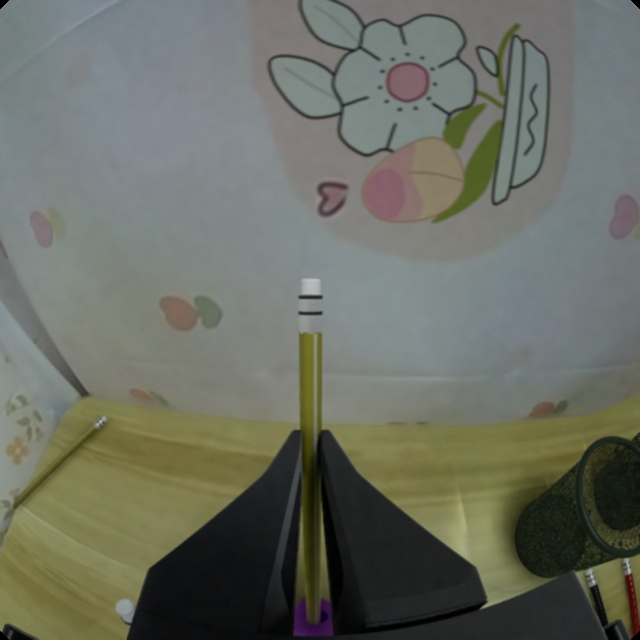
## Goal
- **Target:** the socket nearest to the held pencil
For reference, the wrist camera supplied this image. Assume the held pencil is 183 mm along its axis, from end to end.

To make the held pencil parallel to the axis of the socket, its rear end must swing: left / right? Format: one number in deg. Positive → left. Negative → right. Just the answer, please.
0.0
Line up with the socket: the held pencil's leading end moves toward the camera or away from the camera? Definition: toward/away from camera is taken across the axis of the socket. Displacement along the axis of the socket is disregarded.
away
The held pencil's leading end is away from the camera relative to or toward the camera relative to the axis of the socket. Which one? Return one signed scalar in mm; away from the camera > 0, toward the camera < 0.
-2.9
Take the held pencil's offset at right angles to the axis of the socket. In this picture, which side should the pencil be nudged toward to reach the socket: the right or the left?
It should be nudged toward the right.
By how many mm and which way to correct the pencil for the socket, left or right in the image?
4.0 mm right
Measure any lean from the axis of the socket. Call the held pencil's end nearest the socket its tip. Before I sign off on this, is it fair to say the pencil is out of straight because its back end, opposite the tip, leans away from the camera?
Yes
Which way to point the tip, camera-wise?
Away from the camera.
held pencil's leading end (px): [313, 620]
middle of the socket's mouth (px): [320, 616]
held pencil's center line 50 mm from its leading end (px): [312, 574]
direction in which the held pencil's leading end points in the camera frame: [0.00, 1.00, 0.08]
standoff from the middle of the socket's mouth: 0.3 mm
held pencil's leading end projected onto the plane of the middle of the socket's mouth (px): [313, 620]
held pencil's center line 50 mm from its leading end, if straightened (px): [312, 580]
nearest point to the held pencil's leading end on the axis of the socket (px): [320, 616]
